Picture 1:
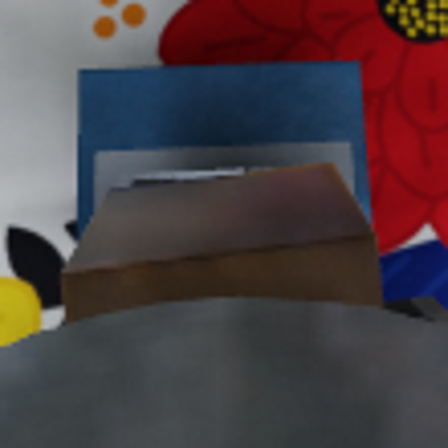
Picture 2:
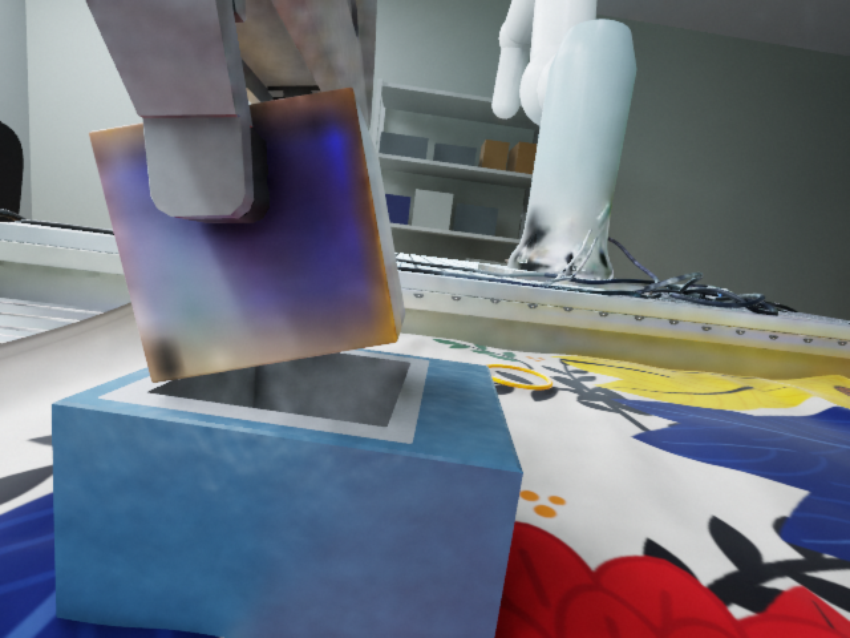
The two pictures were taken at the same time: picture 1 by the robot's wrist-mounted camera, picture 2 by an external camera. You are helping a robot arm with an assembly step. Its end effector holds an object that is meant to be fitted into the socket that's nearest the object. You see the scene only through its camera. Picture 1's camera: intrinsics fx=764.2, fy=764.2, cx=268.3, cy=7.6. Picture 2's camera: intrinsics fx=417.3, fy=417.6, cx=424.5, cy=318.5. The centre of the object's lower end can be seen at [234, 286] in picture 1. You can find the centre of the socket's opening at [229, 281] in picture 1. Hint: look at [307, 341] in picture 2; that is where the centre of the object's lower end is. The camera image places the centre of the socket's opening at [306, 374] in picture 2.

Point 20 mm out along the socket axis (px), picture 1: [230, 288]
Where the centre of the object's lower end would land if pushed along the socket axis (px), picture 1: [233, 282]
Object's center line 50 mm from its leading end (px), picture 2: [273, 173]
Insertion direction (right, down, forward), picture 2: [-0.12, 0.98, 0.16]
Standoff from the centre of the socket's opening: 10.6 mm

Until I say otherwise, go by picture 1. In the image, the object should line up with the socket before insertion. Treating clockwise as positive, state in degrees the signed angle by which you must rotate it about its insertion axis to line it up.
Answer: +4°

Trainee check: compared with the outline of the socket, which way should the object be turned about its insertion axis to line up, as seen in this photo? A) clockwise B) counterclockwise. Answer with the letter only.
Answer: A

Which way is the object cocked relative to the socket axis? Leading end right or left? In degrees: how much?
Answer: Right, 1°

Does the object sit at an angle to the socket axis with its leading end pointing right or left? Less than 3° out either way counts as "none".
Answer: none
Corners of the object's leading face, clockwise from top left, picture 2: [150, 384], [250, 341], [405, 314], [398, 342]
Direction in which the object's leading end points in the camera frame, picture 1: [-0.05, -0.03, 1.00]
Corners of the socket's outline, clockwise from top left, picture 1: [119, 174], [329, 165], [344, 393], [118, 409]

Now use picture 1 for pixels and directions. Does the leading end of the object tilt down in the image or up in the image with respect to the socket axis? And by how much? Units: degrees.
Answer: Up, 17°
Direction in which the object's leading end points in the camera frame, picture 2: [0.16, 0.98, 0.12]
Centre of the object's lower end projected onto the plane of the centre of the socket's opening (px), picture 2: [304, 375]

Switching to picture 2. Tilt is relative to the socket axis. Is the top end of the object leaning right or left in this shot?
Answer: Left.

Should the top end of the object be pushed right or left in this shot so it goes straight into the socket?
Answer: Right.
